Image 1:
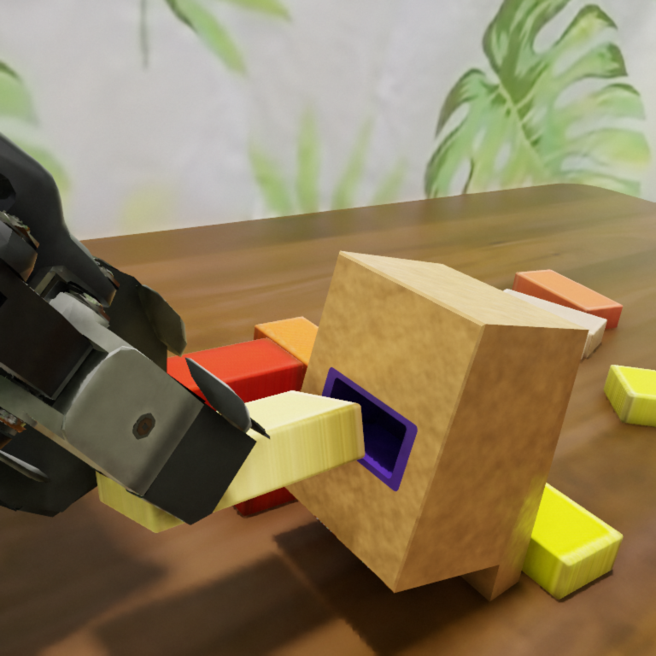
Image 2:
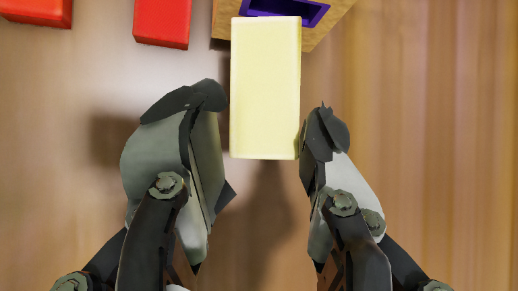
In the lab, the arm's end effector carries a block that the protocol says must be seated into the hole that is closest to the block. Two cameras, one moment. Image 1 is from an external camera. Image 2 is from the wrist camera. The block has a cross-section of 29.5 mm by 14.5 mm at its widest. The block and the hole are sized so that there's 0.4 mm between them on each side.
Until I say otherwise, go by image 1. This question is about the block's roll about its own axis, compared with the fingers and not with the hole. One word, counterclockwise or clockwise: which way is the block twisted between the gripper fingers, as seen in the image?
counterclockwise

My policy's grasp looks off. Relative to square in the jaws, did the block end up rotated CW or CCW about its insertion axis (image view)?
CCW

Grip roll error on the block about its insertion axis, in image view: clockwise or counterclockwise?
counterclockwise

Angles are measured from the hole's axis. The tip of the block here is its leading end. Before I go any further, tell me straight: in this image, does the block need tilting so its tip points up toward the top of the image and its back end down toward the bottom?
No

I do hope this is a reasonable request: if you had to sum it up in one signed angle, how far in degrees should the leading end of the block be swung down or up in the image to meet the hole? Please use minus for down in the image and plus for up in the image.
-11°

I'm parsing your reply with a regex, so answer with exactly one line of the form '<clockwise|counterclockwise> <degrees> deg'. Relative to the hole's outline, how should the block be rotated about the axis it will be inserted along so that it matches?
clockwise 19 deg

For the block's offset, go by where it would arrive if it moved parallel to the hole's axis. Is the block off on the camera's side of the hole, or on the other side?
the other side

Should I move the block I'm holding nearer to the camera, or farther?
I should move it nearer.

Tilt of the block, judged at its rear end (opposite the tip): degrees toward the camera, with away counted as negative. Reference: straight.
-3°

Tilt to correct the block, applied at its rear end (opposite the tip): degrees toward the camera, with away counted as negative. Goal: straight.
3°

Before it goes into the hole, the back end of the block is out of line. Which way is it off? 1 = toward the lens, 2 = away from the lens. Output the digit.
2

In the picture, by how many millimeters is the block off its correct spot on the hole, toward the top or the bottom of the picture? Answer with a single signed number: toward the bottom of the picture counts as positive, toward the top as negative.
-1.7 mm

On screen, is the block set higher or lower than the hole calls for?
higher
